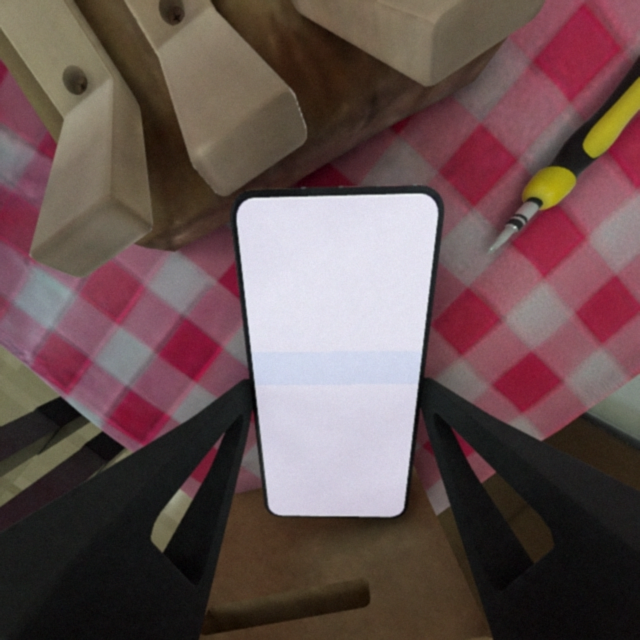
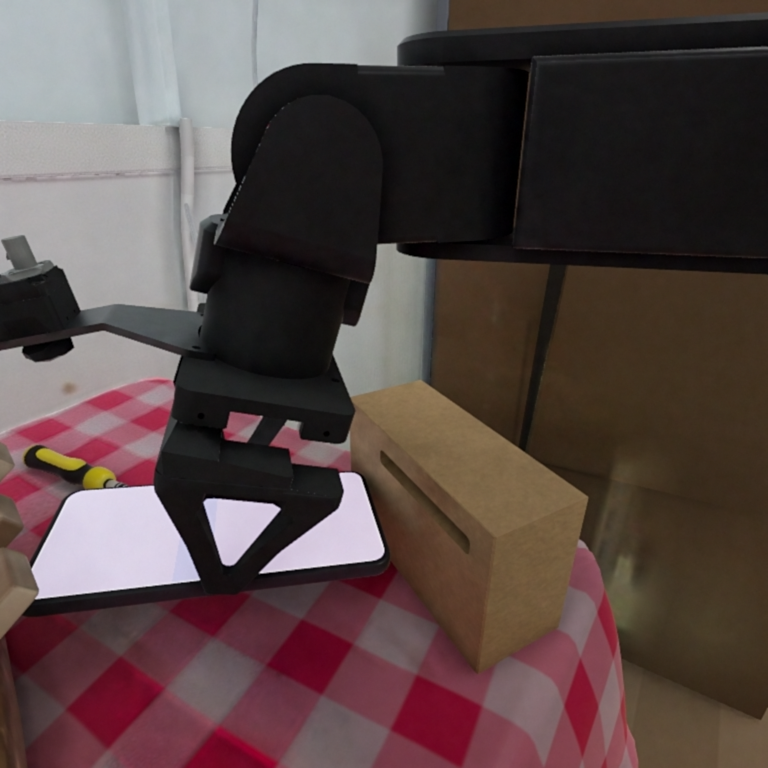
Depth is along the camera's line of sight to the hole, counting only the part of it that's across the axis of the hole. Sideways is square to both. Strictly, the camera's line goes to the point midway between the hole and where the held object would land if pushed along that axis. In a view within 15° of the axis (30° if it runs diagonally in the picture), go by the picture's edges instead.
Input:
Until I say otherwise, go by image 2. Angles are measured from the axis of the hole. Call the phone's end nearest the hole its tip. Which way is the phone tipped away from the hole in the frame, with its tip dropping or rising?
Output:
dropping

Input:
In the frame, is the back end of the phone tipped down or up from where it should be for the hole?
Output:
up

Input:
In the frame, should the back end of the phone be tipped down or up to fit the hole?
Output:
down

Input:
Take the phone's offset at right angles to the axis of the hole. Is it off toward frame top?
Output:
No

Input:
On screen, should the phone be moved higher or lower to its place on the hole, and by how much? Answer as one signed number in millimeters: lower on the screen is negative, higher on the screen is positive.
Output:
+2.1 mm

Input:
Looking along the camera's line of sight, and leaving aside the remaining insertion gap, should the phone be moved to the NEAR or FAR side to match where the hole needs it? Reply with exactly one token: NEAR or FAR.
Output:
NEAR

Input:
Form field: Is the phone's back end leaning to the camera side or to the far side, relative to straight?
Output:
The back end leans 8.1° to the far side.

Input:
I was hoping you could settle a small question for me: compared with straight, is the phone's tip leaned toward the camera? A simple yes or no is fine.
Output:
Yes

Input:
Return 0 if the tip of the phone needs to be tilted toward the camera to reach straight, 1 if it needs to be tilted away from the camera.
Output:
1
